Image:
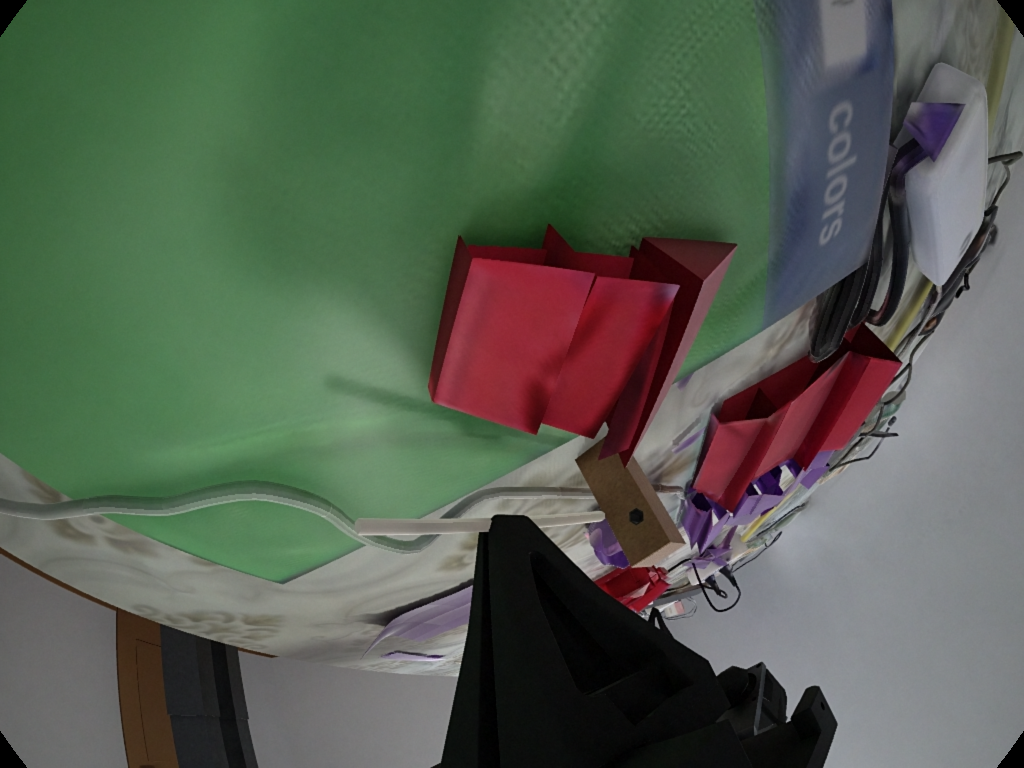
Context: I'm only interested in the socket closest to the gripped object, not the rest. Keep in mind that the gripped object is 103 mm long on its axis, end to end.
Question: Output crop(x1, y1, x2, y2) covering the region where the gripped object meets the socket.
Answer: crop(560, 470, 670, 580)
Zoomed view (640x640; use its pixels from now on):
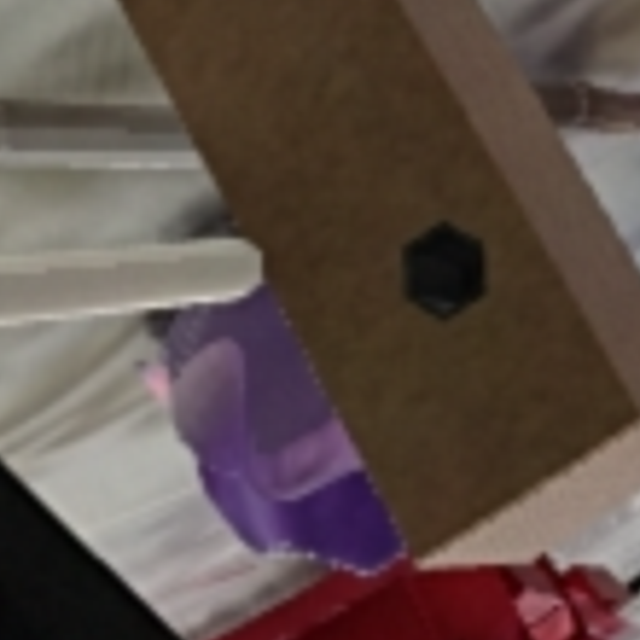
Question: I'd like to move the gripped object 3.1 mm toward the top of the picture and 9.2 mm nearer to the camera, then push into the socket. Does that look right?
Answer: No. Tilt the gripped object's rear end 10° toward the top of the picture and 6° nearer to the camera, pivoting on its leading end. Then make that move, and slide it straight in.
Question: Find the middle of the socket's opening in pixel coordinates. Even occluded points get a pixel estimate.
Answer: [444, 271]
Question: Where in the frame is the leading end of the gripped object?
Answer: [242, 267]
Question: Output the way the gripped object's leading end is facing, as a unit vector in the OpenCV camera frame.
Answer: [0.71, 0.19, 0.68]
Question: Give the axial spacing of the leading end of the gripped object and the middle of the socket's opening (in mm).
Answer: 14.3
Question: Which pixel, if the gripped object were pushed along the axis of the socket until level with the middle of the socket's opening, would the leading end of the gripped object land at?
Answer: [323, 285]
